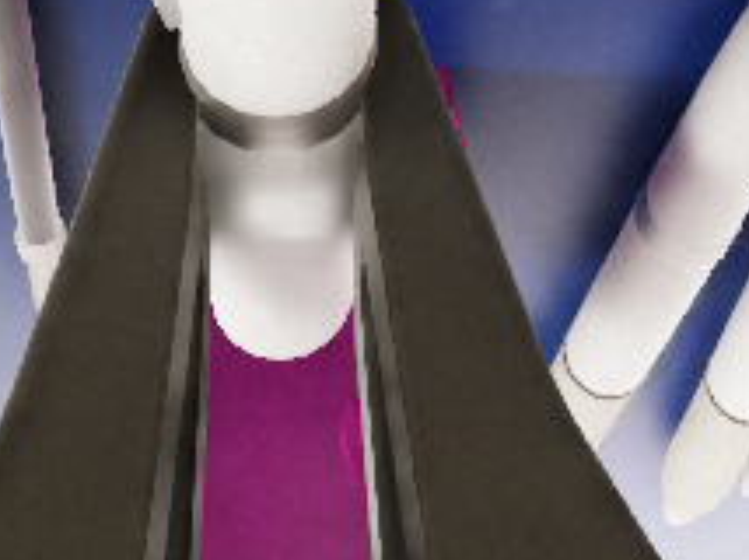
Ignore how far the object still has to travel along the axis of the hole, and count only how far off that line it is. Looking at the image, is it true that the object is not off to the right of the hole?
Yes

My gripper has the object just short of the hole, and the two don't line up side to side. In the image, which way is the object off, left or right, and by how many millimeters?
Left, 7.9 mm

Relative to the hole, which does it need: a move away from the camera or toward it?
toward

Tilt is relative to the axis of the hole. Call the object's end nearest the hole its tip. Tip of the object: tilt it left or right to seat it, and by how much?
Right by 5°

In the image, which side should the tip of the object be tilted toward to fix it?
Right

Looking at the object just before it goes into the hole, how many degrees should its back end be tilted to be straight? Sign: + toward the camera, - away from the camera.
-6°

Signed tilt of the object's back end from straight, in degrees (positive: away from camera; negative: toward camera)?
-6°
